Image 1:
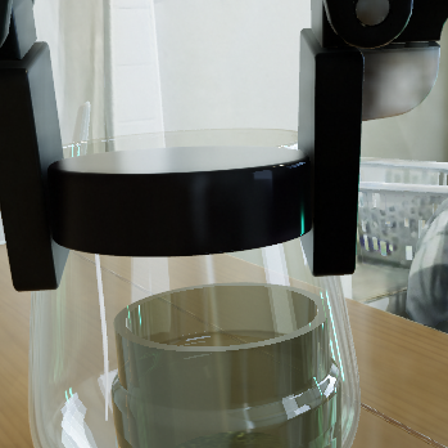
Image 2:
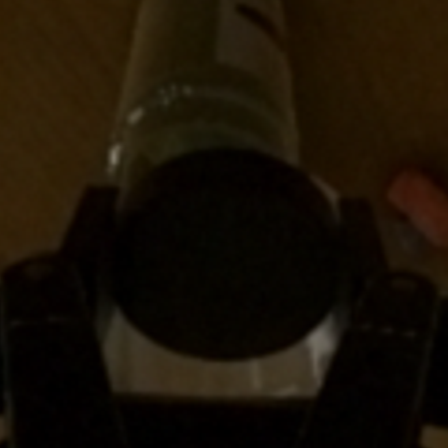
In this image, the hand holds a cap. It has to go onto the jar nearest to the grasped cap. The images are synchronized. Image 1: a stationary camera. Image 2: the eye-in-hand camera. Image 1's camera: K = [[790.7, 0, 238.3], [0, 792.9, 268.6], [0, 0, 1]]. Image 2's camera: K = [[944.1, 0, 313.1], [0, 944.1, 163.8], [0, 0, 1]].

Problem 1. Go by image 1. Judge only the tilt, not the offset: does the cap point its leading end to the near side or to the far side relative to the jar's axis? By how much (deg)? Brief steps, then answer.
If it were straight, the cap would be seen about 78° from end-on
It's seen about 79° from end-on
Its rear end leans 79 - 78 = 1° to the far side, so its leading end points to the near side
Final answer: 1° to the near side
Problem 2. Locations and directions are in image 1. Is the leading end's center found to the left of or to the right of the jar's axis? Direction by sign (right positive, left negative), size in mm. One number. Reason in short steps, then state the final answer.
Leading end at (184, 228), jar at (221, 312)
Gap along the axis ≈ 16.1 mm
Pushed straight on, it lands at (191, 318)
Its miss has a component of 31.0 px left
Scale that way ≈ 5.64 px/mm
Offset = 31.0 / 5.64 = 5.5 mm
Final answer: -5.5
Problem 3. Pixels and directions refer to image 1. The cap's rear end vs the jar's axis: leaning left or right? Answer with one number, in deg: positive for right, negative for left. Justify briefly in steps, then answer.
Leading end at (184, 228)
10 mm back along its center line: (181, 169)
If it were straight, that would be at (179, 170)
The difference has a component of 1.5 px right
At about 5.98 px/mm, that's 1.5 / 5.98 = 0.3 mm
Its rear end leans asin(0.3 / 10) = 2° that way, so its leading end points left
Final answer: 2
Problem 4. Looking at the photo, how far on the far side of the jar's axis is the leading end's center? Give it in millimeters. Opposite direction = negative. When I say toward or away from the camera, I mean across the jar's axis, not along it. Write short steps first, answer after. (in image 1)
Image 1: leading end at (184, 228), jar at (221, 312)
Image 2: leading end at (227, 240), jar at (202, 199)
Let g be the gap along the axis, d the offset away from image 1's camera, and s the offset to the right in image 1
s ≈ -5.5 mm
In image 1 it looks 14.7 mm out along the axis: 0.95 g + 0.31 d + 0.01 s = 14.7
In image 2 it looks 7.6 mm out along the axis: 0.58 g + 0.81 d + 0.04 s = 7.6
Solving: g = 16.2 mm, d = -1.9 mm
Final answer: -1.9
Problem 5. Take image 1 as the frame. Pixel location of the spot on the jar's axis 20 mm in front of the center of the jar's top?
(214, 201)
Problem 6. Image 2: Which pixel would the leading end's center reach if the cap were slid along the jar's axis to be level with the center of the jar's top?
(228, 192)
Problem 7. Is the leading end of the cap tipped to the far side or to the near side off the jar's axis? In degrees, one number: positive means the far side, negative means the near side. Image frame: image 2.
-1
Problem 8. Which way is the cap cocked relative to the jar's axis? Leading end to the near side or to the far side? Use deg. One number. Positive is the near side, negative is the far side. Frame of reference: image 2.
1
